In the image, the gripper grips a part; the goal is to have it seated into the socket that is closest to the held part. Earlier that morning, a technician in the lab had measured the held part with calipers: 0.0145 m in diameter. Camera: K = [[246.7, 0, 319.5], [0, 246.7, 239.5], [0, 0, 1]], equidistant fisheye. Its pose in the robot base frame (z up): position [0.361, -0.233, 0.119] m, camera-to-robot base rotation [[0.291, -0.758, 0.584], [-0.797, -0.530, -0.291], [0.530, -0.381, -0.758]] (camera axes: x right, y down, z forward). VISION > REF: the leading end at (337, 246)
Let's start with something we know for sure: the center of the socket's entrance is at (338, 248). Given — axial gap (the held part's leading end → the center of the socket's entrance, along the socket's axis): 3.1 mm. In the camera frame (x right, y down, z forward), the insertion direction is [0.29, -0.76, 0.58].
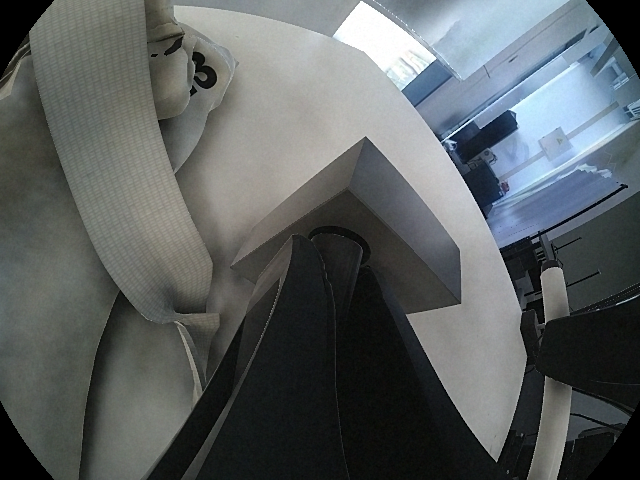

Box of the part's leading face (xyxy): [311, 232, 363, 258]
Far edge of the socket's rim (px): (333, 264)
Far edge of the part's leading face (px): (334, 256)
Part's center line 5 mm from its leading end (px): (332, 263)
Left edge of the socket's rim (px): (307, 238)
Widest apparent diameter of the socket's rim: 65 px
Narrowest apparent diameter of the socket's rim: 38 px
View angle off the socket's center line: 55°
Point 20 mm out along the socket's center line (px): (318, 309)
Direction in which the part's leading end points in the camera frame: [0.27, -0.87, 0.42]
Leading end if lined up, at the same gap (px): (335, 256)
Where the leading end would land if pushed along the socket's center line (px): (339, 238)
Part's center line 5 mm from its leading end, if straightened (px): (332, 261)
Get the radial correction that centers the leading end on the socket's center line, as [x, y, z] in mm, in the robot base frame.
[0.0, -2.6, -4.2]
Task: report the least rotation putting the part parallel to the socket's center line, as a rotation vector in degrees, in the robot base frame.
[0, 9, -7]
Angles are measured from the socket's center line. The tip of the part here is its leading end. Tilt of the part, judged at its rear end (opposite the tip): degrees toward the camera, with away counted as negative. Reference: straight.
-11°
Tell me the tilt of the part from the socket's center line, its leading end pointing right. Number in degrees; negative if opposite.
-2
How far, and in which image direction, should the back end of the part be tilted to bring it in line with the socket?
2° to the left
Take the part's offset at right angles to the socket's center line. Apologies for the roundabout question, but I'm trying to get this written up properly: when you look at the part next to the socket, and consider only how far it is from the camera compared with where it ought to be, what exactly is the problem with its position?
It's too close to the camera
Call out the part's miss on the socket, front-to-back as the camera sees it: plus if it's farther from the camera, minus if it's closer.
-4.9 mm
